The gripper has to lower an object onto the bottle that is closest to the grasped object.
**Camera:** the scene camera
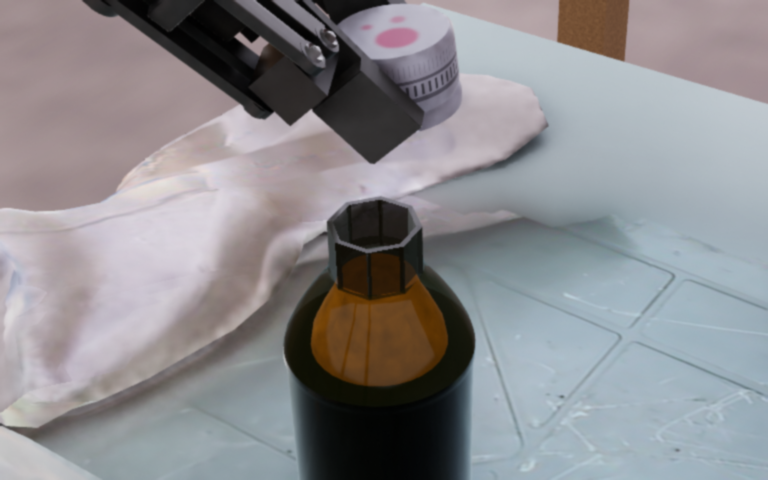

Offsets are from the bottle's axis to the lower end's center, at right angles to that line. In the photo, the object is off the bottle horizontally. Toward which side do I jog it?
The left side
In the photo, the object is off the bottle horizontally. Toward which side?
The right side
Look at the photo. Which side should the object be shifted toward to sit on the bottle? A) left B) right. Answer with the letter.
A
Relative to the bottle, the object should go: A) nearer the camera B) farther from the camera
B
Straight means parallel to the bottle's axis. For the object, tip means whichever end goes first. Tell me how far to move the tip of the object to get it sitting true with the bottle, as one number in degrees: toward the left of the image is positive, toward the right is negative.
5°
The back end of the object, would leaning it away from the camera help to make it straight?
No
